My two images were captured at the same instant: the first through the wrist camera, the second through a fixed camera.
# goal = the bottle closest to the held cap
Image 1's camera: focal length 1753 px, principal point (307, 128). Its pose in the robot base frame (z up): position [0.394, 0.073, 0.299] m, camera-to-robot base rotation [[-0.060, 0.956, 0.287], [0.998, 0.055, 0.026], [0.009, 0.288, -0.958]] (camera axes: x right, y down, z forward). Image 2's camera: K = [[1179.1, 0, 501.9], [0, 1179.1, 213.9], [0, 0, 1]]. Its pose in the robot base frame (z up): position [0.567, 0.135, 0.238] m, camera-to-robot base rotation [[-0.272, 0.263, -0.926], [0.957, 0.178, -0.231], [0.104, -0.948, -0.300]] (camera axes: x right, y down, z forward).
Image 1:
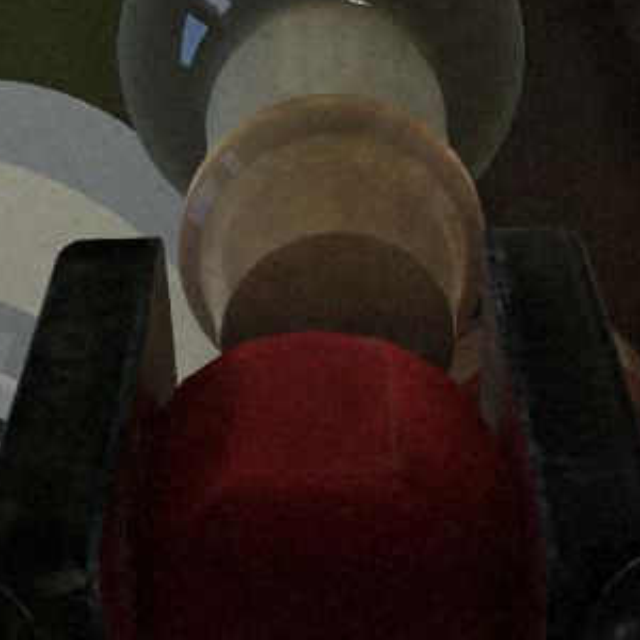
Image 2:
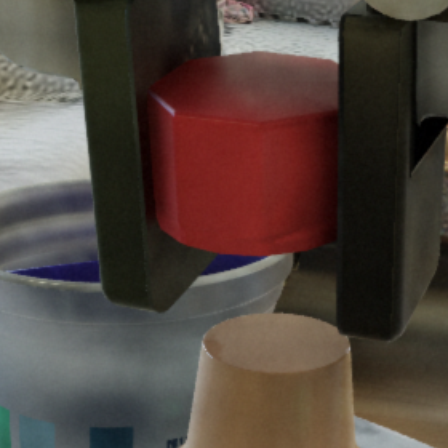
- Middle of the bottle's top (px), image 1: (337, 342)
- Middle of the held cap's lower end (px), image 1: (320, 486)
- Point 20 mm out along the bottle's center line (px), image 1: (345, 469)
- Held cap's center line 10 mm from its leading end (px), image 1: (320, 585)
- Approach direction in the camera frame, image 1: [-0.01, -0.29, 0.96]
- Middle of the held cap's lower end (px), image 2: (262, 208)
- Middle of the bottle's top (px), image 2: (277, 341)
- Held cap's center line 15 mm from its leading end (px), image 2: (259, 84)
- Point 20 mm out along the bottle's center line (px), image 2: (285, 182)
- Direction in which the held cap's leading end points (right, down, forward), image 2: [-0.06, 0.91, 0.42]
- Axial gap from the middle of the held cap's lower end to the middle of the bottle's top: 17.3 mm
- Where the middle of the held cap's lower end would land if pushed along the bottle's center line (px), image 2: (256, 346)
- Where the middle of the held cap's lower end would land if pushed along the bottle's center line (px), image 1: (316, 374)

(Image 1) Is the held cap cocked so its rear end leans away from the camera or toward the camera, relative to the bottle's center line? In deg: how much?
Away, 8°

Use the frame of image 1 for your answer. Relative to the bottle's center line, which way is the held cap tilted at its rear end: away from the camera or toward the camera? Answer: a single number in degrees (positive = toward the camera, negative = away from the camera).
-8

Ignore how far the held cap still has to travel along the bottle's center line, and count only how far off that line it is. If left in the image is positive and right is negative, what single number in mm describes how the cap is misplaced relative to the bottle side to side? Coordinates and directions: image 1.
+1.7 mm

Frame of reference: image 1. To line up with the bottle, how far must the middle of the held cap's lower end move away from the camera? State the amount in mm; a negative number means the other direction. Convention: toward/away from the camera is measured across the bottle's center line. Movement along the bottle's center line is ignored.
-2.5

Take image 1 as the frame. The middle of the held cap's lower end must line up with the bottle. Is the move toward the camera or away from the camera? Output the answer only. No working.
Toward

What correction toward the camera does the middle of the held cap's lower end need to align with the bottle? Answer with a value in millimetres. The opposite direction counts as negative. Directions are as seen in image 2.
-1.8

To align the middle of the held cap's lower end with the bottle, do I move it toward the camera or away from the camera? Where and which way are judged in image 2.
Away

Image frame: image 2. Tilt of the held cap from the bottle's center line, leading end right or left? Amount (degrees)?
Right, 4°

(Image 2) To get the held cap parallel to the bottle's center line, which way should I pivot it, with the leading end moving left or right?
Left
